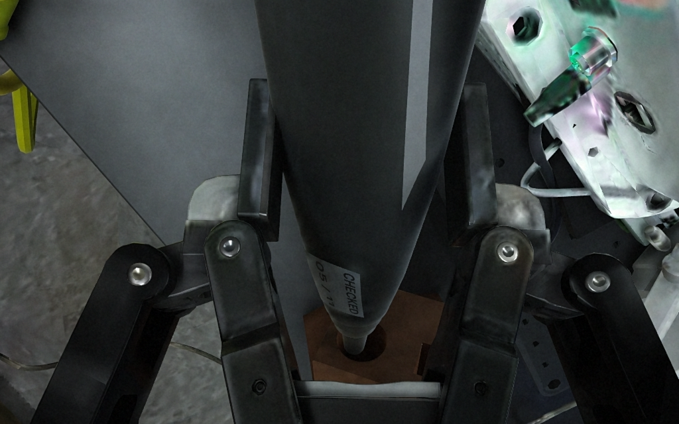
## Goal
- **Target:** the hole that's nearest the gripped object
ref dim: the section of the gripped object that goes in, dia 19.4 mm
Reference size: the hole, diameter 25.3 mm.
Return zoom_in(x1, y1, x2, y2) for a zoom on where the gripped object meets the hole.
zoom_in(240, 190, 470, 420)
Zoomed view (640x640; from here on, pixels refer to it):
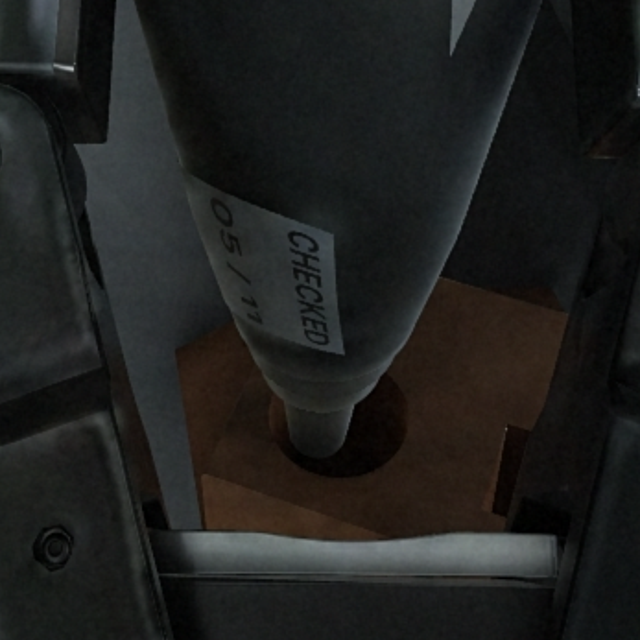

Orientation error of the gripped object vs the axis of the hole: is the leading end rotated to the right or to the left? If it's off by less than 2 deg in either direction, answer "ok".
ok

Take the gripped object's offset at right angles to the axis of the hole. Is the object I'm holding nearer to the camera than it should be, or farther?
It's nearer than it should be.

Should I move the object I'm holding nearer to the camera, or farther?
I should move it farther.

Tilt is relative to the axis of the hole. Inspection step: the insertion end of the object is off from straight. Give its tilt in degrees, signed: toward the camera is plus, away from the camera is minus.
-9°

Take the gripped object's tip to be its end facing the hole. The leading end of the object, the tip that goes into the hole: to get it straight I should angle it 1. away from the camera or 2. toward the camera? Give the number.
2

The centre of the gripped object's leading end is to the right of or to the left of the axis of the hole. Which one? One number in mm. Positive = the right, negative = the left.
-3.7

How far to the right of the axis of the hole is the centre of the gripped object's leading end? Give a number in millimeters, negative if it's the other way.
-3.7

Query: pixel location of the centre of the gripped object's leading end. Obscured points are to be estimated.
(317, 431)

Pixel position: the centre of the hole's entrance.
(338, 414)

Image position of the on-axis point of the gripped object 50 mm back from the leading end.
(321, 293)

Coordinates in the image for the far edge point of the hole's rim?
(339, 356)

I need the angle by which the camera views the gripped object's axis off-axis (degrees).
23 deg

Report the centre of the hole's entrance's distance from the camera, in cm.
26.0 cm

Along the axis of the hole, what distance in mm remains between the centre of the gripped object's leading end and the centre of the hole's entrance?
2.9 mm

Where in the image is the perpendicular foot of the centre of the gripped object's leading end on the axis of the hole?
(339, 405)

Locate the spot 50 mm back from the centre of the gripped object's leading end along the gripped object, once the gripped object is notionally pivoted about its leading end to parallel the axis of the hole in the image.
(320, 249)

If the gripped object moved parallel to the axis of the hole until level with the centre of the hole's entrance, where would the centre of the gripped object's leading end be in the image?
(317, 440)
